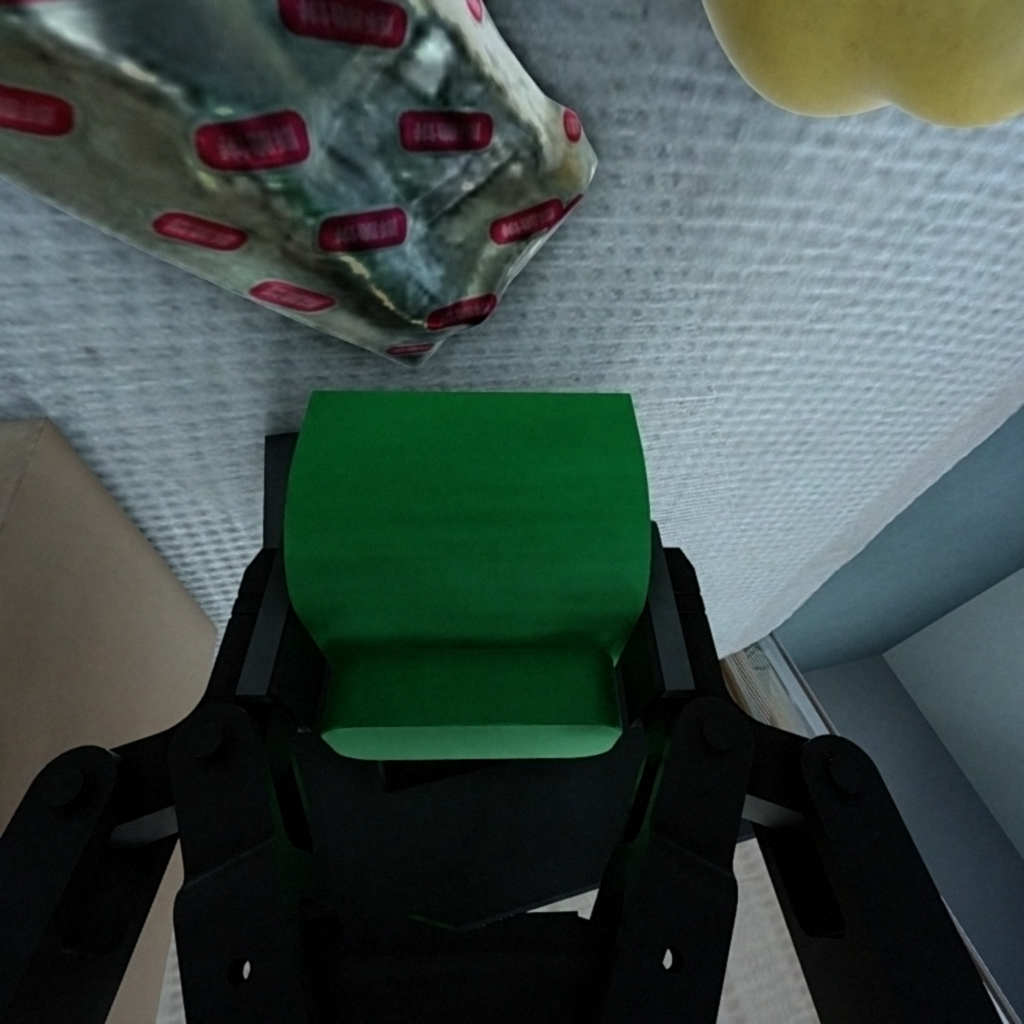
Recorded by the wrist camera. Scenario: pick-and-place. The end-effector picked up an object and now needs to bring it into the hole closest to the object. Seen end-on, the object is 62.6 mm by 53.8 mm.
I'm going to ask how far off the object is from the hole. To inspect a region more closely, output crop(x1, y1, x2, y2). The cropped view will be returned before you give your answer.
crop(210, 424, 810, 1024)
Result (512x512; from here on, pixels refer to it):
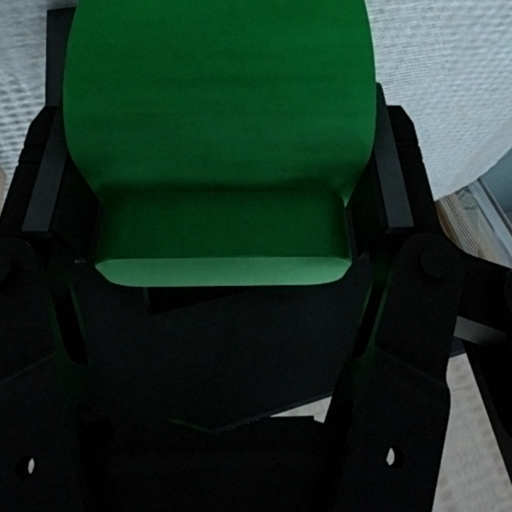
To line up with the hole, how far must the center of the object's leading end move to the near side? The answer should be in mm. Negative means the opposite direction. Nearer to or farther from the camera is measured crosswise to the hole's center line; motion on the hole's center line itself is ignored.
-3.1
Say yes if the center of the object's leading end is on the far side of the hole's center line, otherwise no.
no
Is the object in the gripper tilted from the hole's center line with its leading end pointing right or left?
right
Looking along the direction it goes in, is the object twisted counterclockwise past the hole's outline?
No.
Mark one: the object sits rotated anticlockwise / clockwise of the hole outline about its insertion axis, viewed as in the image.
clockwise
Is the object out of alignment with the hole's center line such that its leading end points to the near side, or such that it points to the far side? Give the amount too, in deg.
1 deg to the far side
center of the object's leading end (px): [228, 191]
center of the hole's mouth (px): [228, 207]
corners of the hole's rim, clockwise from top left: [127, 156], [291, 124], [340, 265], [143, 317]
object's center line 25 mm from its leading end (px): [226, 154]
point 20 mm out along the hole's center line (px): [228, 183]
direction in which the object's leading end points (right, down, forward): [-0.03, 0.59, 0.81]
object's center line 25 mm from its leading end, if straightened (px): [230, 152]
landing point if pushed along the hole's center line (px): [227, 216]
